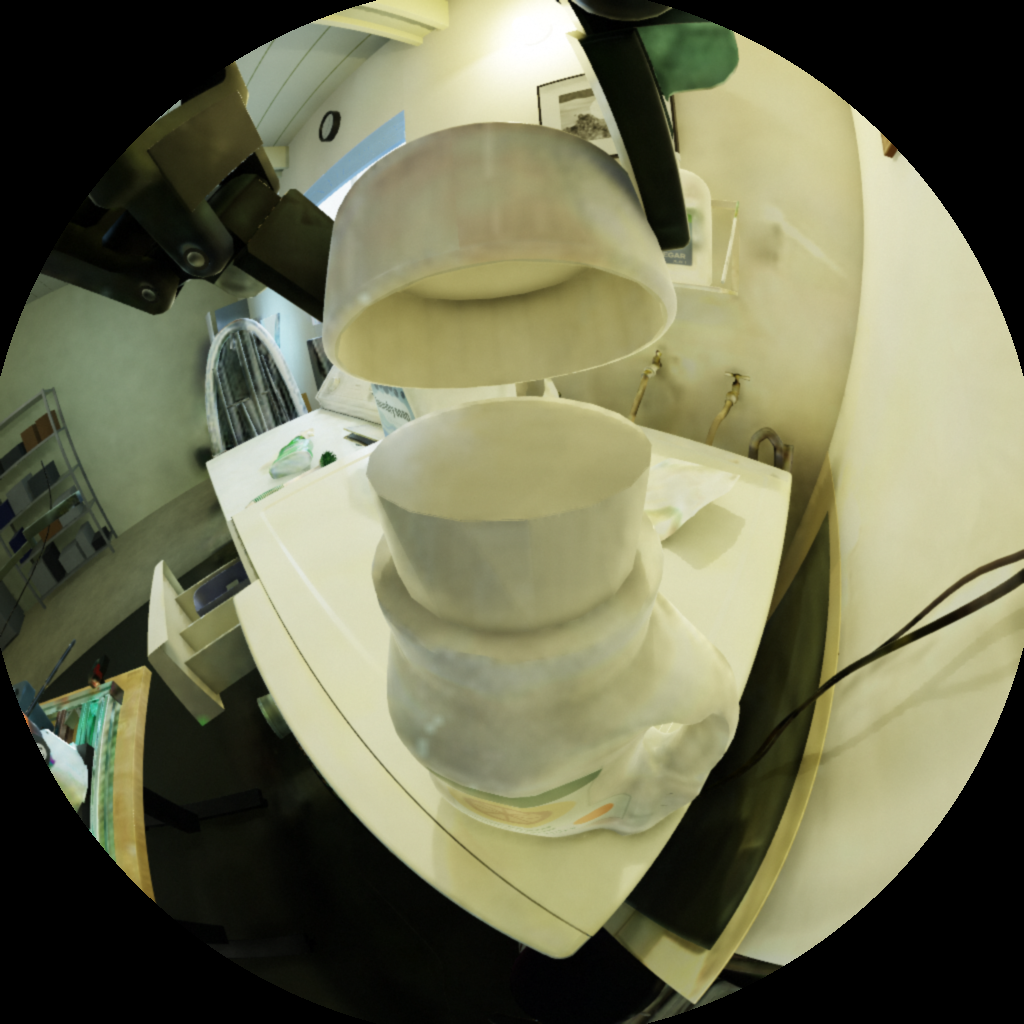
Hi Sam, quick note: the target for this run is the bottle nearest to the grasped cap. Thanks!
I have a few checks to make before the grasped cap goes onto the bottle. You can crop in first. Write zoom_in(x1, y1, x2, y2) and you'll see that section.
zoom_in(160, 80, 680, 600)
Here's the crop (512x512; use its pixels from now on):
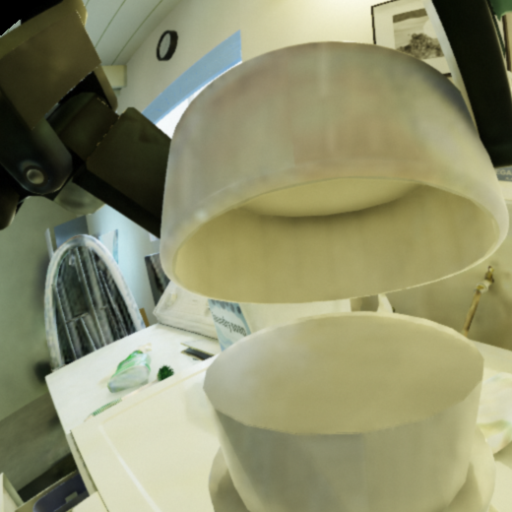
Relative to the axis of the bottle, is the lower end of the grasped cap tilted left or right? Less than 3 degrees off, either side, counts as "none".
none
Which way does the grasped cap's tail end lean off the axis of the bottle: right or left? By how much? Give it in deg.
Left, 2 degrees
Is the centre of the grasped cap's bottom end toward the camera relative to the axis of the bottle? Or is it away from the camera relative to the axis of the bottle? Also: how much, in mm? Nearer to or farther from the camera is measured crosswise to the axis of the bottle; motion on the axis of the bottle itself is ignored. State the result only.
0 mm
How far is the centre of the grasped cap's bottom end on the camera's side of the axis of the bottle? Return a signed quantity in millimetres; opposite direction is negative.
0
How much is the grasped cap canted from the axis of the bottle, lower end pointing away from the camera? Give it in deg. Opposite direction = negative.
-29
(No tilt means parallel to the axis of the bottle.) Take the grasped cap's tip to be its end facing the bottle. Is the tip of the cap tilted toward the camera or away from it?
toward
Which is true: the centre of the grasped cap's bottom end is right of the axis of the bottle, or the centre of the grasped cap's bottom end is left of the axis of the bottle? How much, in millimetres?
0 mm
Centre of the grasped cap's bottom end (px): (337, 263)
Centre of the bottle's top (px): (342, 351)
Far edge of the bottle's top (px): (339, 311)
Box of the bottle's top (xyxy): [203, 311, 483, 433]
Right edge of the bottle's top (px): (476, 344)
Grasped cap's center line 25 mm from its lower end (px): (324, 155)
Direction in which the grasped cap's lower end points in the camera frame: [0.11, 0.99, 0.11]
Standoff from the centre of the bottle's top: 17 mm
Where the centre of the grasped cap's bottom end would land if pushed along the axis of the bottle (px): (344, 350)
